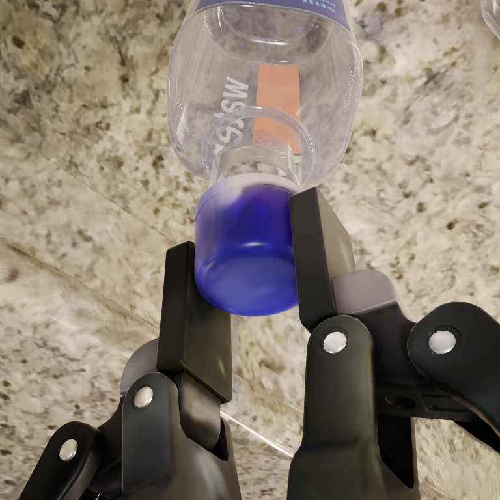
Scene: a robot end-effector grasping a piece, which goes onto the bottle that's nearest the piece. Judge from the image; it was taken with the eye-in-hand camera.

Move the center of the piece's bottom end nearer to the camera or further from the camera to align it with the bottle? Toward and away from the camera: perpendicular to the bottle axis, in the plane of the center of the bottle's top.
Nearer
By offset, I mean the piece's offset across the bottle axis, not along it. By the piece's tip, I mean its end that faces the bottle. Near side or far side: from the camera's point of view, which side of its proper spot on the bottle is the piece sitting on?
Far side
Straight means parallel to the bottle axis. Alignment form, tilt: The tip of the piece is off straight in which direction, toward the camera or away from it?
The tip is off straight by 9° toward the camera.
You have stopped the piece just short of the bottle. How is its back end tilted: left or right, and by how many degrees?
Right, 6°
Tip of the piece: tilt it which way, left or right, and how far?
6° to the right
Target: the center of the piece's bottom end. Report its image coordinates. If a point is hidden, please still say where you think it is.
(253, 215)
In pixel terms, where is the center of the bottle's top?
(254, 196)
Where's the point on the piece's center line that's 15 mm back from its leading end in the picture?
(256, 259)
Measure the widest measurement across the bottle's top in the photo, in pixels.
94
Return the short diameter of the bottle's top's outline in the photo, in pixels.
77
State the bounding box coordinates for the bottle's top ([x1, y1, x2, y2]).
[208, 155, 301, 232]
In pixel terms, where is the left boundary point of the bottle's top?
(207, 192)
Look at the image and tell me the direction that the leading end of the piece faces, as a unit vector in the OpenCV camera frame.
[-0.04, -0.76, 0.65]
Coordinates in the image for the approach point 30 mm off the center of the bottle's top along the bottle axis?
(248, 272)
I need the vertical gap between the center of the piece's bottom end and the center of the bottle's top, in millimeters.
4.8
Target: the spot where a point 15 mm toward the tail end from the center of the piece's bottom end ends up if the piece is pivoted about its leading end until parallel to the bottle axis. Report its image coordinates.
(250, 253)
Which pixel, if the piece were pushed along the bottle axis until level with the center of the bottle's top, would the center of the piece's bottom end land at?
(254, 205)
